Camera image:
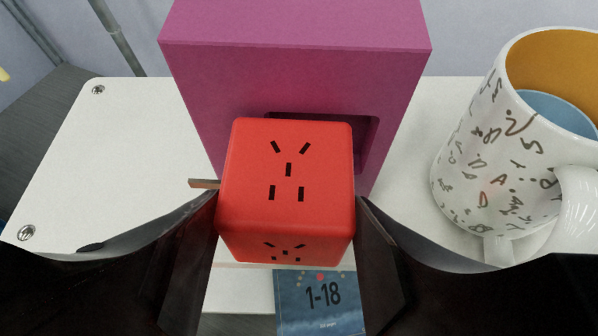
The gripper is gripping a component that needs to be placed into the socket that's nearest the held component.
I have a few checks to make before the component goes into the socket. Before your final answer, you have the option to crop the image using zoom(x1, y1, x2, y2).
zoom(100, 6, 430, 336)
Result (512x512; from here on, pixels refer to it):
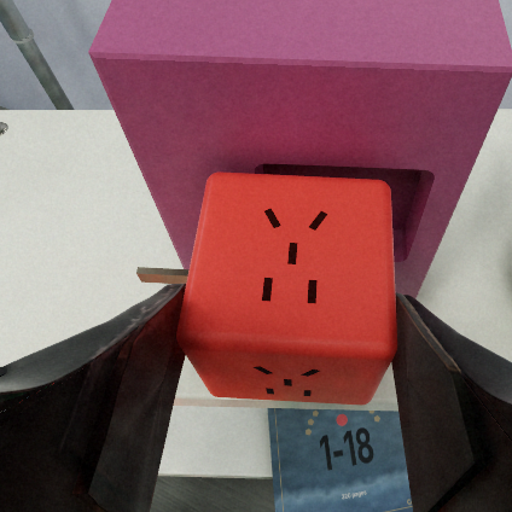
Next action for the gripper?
Shift the component 15.4 mm right and 3.6 mm to the far side. Then slide it straight in.
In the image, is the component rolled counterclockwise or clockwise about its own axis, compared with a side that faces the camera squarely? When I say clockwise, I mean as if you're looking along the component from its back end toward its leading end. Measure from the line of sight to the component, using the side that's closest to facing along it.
counterclockwise
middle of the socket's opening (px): (339, 219)
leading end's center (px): (299, 221)
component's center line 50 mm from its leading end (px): (290, 348)
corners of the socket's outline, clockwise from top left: (253, 162), (437, 170), (406, 262), (266, 256)
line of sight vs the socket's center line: 55°
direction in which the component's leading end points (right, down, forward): [0.05, -0.86, 0.50]
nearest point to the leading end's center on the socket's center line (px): (339, 228)
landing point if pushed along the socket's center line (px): (300, 212)
